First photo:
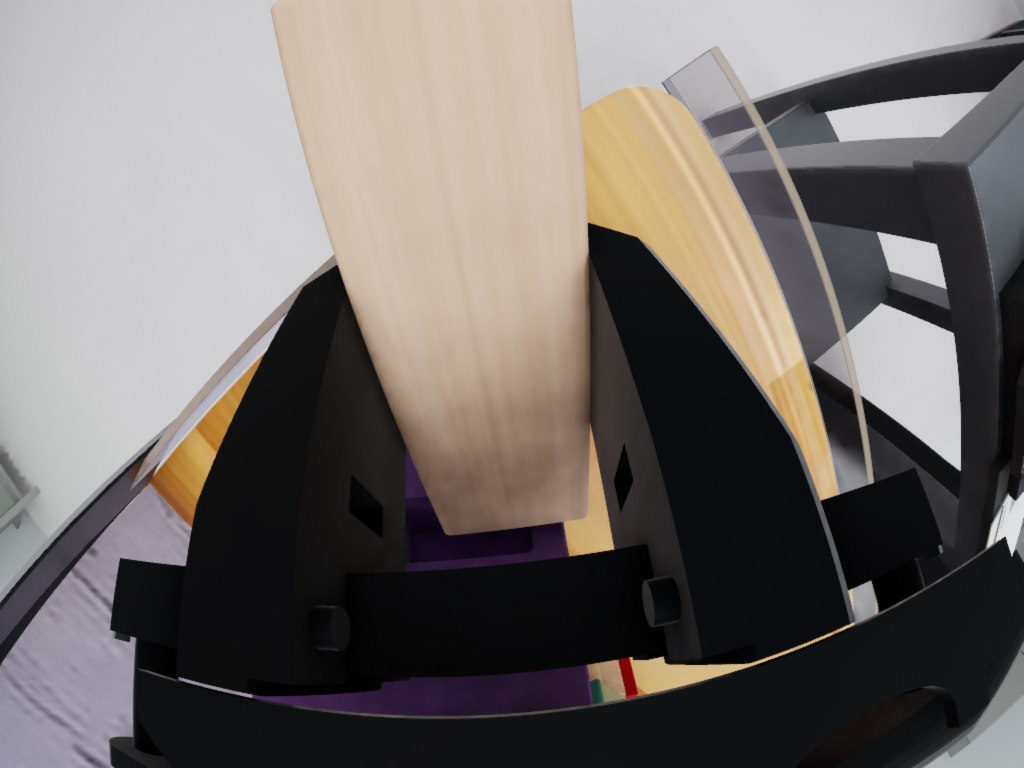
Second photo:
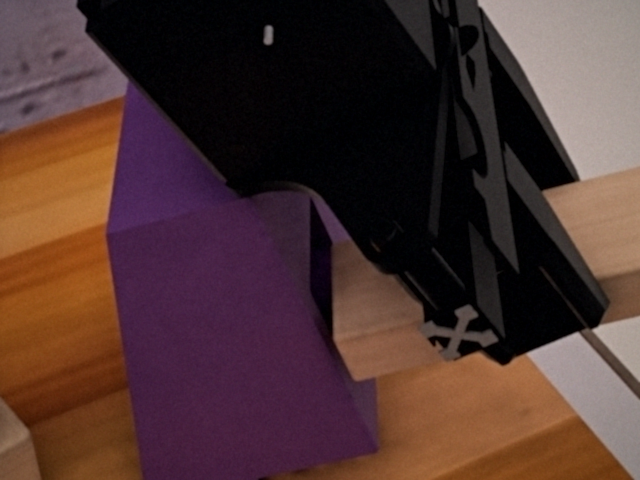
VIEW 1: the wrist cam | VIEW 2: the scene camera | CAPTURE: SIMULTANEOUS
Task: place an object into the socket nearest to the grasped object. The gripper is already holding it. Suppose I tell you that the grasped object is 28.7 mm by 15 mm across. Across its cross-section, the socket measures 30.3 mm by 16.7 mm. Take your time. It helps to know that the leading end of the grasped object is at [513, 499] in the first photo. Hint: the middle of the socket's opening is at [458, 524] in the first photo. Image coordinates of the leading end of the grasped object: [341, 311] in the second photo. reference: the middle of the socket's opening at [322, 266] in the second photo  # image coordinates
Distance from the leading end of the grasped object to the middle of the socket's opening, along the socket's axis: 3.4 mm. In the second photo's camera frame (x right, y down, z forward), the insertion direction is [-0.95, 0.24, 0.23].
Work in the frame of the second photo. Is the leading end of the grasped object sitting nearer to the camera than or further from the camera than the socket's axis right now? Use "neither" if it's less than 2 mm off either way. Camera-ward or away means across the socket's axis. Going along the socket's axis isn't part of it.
Nearer
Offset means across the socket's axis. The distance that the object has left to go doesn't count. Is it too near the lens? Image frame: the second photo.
Yes
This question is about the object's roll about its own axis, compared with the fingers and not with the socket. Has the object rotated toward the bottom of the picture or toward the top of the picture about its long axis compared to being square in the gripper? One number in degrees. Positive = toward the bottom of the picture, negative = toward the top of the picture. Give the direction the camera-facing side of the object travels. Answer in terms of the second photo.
1
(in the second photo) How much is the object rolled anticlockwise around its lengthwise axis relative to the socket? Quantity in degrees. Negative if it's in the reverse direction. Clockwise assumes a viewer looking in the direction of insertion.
0
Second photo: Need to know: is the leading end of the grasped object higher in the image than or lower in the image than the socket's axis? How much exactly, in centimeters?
Lower, 1.06 cm
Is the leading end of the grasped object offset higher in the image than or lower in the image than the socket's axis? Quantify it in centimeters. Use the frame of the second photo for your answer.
Lower, 1.06 cm
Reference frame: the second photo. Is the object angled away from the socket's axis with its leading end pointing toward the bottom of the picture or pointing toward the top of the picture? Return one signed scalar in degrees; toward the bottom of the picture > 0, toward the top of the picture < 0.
0
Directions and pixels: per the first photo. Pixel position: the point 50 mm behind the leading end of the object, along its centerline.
[471, 279]
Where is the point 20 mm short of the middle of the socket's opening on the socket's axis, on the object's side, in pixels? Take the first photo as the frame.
[436, 467]
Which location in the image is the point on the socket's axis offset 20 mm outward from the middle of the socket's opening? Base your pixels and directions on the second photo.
[409, 245]
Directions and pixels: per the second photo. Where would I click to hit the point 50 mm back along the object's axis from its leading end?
[569, 257]
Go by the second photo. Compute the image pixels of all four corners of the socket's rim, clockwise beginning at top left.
[310, 194], [333, 244], [335, 341], [309, 291]
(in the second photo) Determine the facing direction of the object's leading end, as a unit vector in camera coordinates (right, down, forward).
[-0.95, 0.24, 0.22]
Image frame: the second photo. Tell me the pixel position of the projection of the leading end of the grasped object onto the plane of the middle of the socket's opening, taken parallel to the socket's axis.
[326, 315]
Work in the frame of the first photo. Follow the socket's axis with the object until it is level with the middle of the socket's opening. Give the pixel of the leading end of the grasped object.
[515, 508]
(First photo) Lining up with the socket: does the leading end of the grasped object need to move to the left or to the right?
Left
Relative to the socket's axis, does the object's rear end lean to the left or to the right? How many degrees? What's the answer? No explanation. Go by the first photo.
0 degrees
